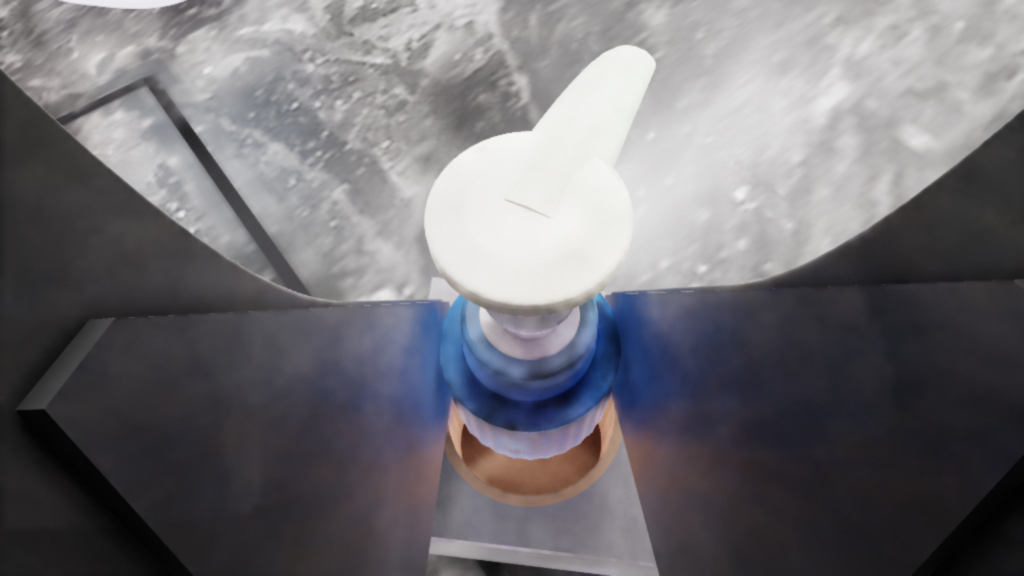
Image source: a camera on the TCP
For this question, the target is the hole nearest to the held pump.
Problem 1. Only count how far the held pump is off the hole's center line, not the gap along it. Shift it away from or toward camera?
Toward
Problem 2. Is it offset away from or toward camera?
Away
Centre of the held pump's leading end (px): x=531, y=381
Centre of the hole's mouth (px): x=531, y=408
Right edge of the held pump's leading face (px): x=610, y=382
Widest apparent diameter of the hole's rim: 167 px
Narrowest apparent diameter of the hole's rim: 162 px
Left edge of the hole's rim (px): x=447, y=407
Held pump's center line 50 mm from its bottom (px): x=529, y=243
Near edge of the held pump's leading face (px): x=531, y=462
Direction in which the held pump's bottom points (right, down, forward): [0.03, 0.47, 0.88]
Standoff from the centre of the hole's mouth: 8.1 mm
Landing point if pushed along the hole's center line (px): x=531, y=394
